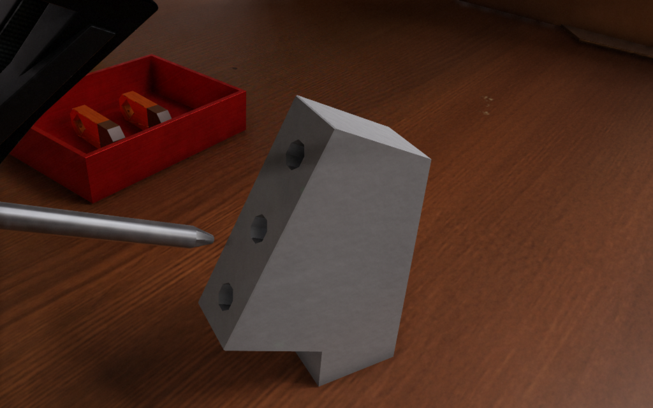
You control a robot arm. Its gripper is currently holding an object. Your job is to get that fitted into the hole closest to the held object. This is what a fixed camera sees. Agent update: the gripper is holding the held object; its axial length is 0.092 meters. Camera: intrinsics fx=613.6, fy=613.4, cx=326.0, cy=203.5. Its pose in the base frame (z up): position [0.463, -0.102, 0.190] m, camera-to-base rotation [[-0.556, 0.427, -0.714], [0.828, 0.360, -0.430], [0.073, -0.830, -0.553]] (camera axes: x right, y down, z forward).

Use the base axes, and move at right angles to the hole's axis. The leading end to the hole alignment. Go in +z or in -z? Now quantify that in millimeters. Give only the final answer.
+z, 6.7 mm

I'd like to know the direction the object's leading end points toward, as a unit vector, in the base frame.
[-0.82, 0.40, -0.41]

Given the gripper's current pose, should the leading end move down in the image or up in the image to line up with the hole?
up

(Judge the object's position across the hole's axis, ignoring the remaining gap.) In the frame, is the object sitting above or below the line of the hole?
Below

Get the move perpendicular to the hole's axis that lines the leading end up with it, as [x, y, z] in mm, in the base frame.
[-1.9, 3.2, 6.7]

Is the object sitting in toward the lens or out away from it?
out

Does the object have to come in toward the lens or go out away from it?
in

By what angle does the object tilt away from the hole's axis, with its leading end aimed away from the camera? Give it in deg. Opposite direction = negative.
0.0

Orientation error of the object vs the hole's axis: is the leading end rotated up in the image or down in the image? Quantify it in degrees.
up, 1.5°

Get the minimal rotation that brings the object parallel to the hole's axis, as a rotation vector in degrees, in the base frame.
[0, -1, -1]
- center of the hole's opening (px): [258, 228]
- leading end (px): [212, 239]
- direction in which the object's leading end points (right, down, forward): [0.76, 0.13, 0.64]
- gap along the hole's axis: 12.7 mm
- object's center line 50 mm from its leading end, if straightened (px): [44, 215]
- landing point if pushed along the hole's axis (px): [247, 244]
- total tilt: 1.5°
